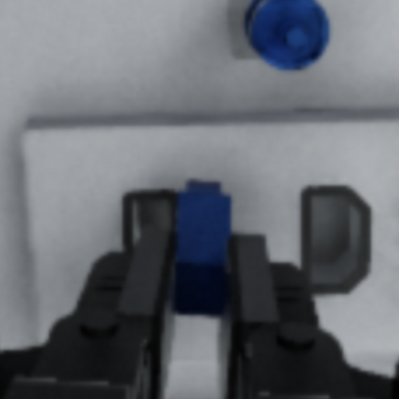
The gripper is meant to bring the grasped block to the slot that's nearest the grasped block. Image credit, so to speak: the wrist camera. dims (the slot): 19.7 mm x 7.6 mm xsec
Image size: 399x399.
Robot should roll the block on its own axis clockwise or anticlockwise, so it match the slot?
anticlockwise

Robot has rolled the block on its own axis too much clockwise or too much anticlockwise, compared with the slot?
clockwise

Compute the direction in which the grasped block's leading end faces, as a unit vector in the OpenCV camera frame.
[-0.01, -0.33, 0.94]

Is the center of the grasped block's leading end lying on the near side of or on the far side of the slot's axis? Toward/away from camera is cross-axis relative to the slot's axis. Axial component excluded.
Near side

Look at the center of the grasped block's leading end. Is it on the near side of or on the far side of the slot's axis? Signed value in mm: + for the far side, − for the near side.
-7.7

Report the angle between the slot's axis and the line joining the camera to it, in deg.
20.6 deg

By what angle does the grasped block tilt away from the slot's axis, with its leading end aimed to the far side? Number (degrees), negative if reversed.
-5.1

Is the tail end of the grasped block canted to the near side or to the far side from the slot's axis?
Far side

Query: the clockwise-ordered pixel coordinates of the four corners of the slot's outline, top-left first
[131, 201], [170, 200], [173, 291], [136, 292]

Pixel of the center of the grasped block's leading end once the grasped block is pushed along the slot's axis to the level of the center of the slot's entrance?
[200, 213]

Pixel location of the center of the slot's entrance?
[153, 247]

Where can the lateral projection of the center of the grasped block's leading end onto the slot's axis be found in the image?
[151, 258]

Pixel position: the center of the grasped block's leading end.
[200, 223]
